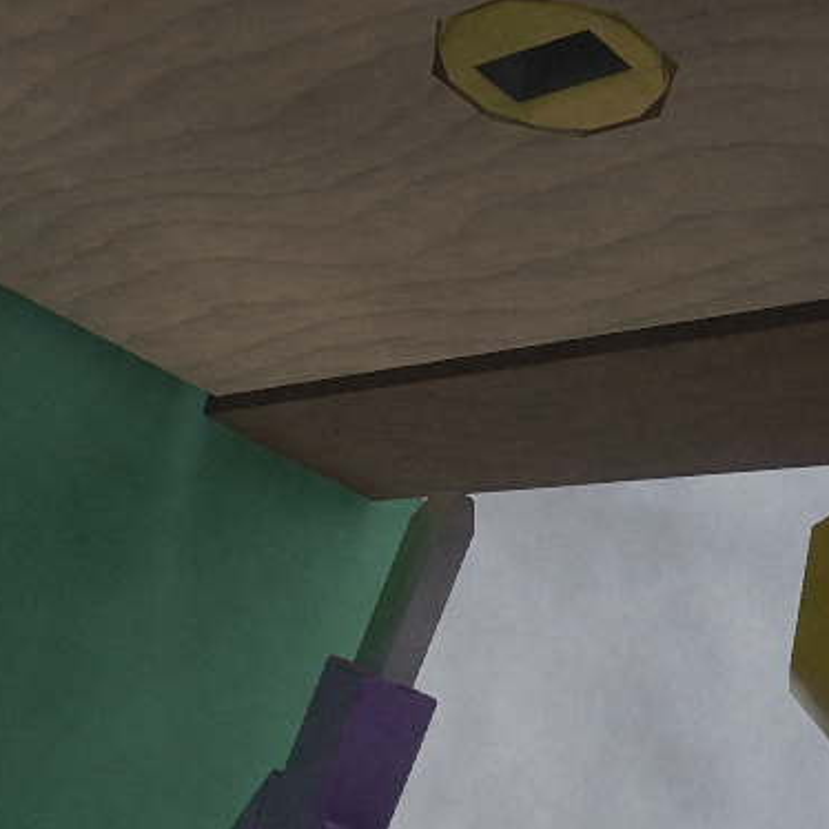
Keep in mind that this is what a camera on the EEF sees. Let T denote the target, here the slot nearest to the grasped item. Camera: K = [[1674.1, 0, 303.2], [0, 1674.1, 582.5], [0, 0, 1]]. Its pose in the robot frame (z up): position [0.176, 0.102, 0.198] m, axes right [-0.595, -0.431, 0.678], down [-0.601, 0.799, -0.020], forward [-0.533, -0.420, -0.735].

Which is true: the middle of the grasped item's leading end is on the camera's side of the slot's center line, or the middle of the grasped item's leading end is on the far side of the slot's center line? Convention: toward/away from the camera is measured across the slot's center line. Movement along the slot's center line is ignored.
far side
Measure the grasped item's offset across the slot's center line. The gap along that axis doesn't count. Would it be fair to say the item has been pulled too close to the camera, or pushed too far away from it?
pushed
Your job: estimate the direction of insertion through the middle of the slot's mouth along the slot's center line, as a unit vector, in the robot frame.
[0.32, -0.95, 0.02]
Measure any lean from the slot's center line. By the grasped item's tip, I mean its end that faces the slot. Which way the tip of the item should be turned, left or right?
It should be turned to the left.
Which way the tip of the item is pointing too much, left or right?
It points too much to the right.
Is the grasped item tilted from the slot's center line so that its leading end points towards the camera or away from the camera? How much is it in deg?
11 degrees towards
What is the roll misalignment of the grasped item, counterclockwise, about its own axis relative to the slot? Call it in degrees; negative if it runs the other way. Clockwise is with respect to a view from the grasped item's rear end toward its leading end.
+30
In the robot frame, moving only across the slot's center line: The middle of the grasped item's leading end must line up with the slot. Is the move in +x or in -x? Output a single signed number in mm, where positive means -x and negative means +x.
-3.1
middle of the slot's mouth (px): [550, 67]
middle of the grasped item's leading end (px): [453, 494]
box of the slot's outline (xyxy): [485, 36, 623, 97]
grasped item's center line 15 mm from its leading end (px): [382, 672]
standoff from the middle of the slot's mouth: 34.9 mm
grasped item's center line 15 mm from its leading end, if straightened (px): [412, 678]
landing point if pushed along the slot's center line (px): [542, 98]
